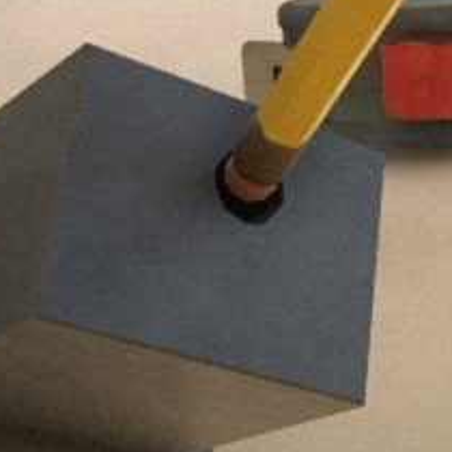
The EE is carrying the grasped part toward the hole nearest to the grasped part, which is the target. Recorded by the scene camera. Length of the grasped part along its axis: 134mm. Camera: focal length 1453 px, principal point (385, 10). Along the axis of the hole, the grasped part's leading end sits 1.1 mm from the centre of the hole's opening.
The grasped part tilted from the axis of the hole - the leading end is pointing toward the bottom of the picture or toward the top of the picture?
down
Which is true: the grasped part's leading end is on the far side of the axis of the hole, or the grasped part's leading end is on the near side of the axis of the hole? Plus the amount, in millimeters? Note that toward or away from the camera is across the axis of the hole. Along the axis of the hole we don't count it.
near side, 1 mm
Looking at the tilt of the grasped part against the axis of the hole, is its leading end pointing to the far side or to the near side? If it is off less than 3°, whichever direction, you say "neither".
far side
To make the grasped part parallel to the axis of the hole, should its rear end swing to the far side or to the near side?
far side
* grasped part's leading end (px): (248, 179)
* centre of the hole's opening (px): (250, 185)
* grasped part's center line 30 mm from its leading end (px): (331, 49)
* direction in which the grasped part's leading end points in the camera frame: [-0.39, 0.59, 0.71]
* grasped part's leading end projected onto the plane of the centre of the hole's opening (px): (244, 181)
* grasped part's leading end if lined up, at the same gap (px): (254, 182)
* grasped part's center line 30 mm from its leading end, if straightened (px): (384, 109)
